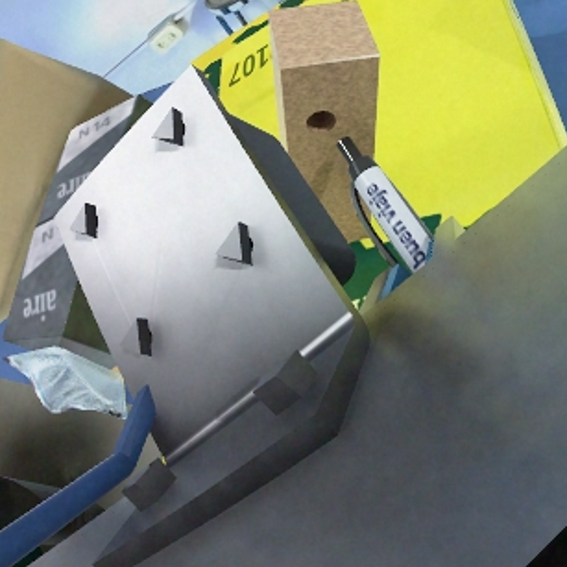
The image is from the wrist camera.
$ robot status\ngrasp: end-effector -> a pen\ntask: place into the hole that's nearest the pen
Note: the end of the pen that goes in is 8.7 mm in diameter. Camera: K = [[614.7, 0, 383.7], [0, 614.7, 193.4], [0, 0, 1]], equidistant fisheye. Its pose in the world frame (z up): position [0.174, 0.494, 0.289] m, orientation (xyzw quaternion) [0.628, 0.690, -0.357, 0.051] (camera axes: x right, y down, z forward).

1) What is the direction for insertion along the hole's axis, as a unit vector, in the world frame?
[-0.86, -0.52, 0.00]
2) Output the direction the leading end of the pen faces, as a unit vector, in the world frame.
[-0.72, -0.65, 0.24]
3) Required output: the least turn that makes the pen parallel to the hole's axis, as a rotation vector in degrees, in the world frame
[7, -12, -11]
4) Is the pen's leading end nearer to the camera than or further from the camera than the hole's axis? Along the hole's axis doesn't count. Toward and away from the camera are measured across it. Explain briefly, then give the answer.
Leading end at (343, 142), hole at (321, 122)
Gap along the axis ≈ 5.5 mm
Pushed straight in, it lands at (340, 130)
Its miss has a component of 13.0 px further from the camera
Scale that way ≈ 2.3 px/mm
Offset = 13.0 / 2.3 = 5.7 mm
Answer: further
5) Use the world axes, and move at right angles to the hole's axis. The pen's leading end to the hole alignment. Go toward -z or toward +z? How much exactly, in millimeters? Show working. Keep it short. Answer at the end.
Move to the right ≈ -4.9 mm, along [-0.47, 0.78, -0.42]
Move further from the camera ≈ -5.6 mm, along [0.22, -0.36, -0.91]
z: -4.9 × -0.42 + -5.6 × -0.91 = 7.2 mm
Answer: +z, 7.2 mm
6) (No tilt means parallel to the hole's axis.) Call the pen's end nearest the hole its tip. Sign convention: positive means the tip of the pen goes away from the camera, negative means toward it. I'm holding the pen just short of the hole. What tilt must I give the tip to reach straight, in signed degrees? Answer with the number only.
9
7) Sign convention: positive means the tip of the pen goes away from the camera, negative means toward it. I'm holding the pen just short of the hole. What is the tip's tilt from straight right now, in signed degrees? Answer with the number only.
-9
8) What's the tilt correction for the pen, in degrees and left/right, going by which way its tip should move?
15° right
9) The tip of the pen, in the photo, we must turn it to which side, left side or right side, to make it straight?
right
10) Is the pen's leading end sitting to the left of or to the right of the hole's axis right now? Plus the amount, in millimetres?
right, 4.9 mm
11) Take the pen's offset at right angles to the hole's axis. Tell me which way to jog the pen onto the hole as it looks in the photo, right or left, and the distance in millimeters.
Left, 4.9 millimeters
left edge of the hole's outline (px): (306, 126)
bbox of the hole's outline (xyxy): [305, 111, 336, 133]
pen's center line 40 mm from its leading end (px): (414, 242)
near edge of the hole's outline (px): (317, 111)
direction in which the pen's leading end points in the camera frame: [-0.52, -0.73, 0.46]
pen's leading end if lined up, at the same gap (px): (324, 134)
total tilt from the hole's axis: 18°
